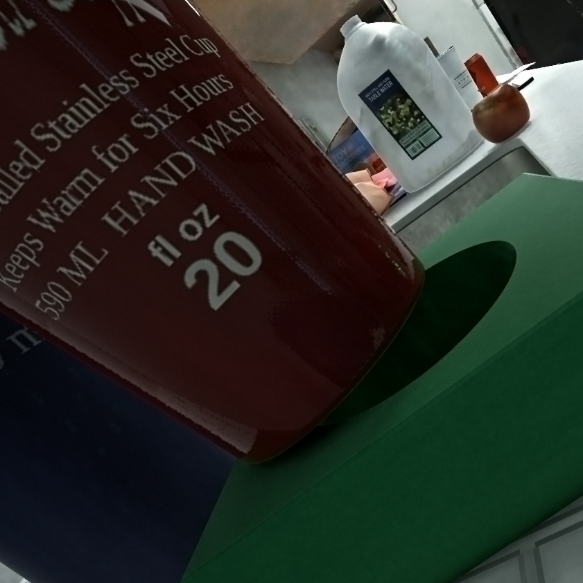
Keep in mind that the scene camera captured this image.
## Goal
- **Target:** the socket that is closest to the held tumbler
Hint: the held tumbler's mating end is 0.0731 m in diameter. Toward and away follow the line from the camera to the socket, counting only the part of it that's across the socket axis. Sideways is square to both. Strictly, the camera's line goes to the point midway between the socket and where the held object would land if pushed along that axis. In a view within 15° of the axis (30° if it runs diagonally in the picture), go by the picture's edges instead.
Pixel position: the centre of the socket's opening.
(403, 324)

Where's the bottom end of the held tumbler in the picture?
(337, 357)

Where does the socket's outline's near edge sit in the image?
(445, 354)

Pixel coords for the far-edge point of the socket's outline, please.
(377, 305)

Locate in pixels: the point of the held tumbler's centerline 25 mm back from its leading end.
(266, 296)

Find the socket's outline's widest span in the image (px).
271 px

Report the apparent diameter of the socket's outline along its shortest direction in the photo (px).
81 px

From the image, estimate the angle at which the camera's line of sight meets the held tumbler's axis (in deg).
78 deg

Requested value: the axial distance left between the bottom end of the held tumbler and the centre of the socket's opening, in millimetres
4.8 mm

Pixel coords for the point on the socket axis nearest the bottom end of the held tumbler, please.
(392, 311)

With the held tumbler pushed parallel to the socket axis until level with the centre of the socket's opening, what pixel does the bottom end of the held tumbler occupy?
(348, 370)

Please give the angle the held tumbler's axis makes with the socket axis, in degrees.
7 deg
